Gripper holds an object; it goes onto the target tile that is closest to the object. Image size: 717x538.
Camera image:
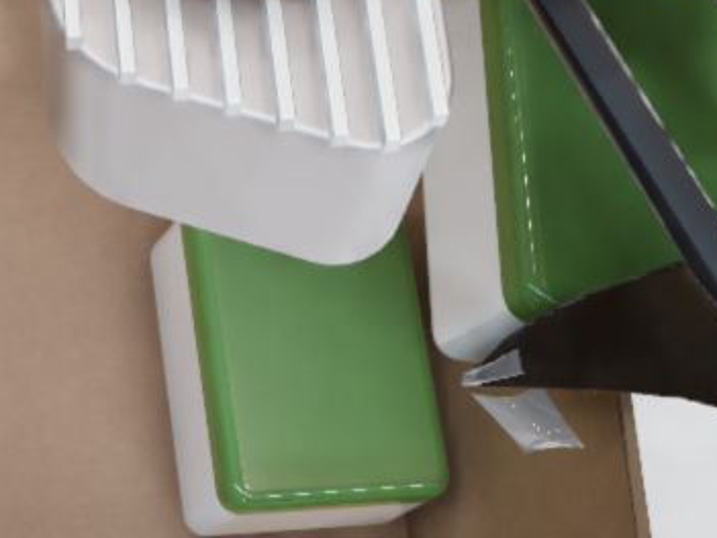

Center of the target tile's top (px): (322, 341)

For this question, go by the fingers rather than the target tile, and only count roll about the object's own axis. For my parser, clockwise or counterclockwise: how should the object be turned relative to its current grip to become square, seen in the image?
counterclockwise

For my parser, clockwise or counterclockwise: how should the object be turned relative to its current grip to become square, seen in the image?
counterclockwise

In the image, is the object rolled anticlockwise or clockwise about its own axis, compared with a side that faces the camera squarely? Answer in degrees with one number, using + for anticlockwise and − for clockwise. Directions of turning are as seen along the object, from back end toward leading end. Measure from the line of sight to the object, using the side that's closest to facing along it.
-34
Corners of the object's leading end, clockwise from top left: (406, 18), (625, 63), (661, 391), (427, 360)
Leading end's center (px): (532, 202)
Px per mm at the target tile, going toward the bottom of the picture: 7.0
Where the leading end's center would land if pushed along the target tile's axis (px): (385, 311)
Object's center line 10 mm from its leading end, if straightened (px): (571, 173)
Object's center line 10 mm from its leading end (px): (579, 174)
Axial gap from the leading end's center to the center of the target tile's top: 45 mm
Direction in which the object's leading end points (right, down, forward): [-0.40, 0.40, 0.83]

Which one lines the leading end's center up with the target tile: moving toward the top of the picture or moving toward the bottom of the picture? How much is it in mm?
5 mm down

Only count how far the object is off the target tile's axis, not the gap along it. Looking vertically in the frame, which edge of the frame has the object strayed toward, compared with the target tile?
The top edge

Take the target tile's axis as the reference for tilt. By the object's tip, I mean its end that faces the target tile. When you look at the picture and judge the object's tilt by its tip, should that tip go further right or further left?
The tip should go further right.

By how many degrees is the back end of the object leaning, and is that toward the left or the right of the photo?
7°, toward the right.

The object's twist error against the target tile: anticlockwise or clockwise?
The twist error is clockwise.
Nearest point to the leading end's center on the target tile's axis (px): (462, 234)
